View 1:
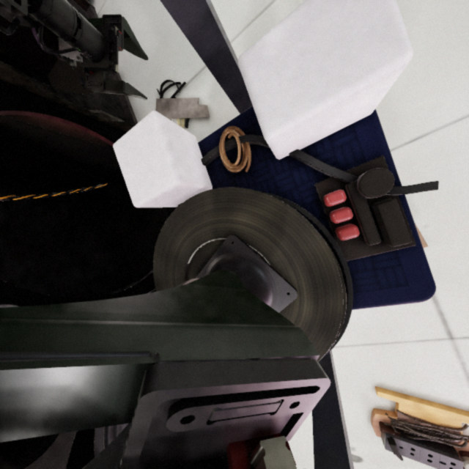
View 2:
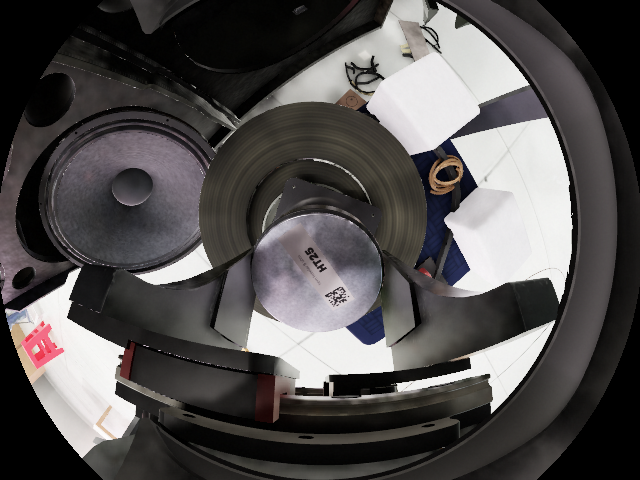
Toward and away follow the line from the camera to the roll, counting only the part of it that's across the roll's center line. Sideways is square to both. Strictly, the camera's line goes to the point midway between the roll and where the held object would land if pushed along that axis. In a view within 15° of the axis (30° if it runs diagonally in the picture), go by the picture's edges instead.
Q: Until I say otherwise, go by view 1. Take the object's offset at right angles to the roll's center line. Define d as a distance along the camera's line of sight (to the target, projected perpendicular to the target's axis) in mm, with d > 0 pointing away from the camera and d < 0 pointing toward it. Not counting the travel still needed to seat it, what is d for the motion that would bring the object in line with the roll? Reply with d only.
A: 13.4

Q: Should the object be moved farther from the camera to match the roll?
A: Yes

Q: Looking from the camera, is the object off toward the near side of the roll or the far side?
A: Near side

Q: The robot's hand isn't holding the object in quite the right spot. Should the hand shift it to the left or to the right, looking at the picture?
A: It should shift it to the left.
